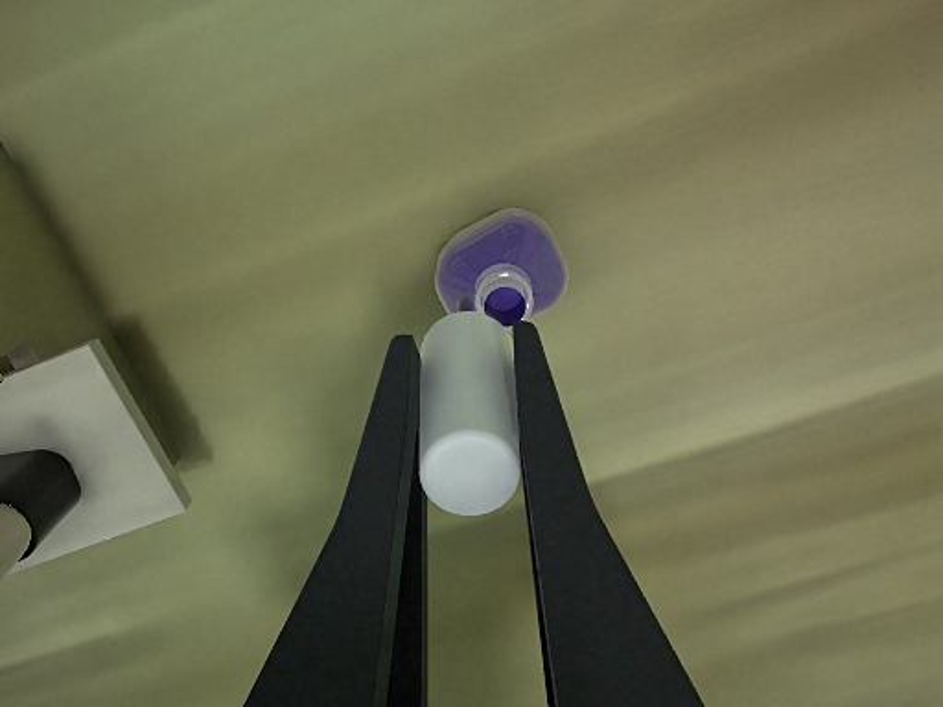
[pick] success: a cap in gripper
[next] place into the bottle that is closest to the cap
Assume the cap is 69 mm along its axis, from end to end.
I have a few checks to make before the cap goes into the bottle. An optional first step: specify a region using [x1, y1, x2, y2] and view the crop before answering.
[310, 210, 530, 430]
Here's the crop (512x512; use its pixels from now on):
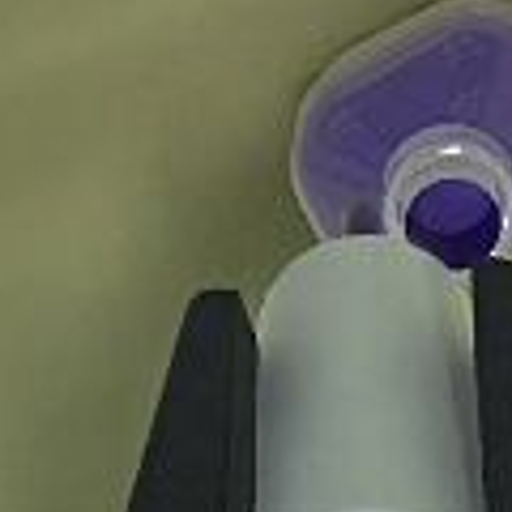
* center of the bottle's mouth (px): (453, 225)
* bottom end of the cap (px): (363, 211)
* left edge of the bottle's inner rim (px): (405, 228)
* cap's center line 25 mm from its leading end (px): (366, 320)
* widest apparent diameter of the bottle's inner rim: 95 px
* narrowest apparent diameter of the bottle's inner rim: 90 px
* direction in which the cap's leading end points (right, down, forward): [-0.01, -0.41, 0.91]
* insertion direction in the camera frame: [0.00, -0.34, 0.94]
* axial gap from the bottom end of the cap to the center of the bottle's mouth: 2.6 mm
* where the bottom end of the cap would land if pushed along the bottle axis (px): (364, 204)
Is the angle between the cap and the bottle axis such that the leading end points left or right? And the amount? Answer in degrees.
left, 1°
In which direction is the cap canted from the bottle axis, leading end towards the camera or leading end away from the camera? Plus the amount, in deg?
towards, 5°
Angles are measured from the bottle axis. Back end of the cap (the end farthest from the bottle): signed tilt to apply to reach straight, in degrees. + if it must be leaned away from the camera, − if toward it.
-5°
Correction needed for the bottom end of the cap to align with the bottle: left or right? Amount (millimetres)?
right, 8.4 mm
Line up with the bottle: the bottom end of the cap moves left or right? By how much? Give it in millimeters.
right, 8.4 mm
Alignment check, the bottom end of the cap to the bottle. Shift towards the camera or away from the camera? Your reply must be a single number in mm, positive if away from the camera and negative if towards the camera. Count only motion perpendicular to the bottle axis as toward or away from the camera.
2.6
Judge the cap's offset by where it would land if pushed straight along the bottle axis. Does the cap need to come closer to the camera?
No.
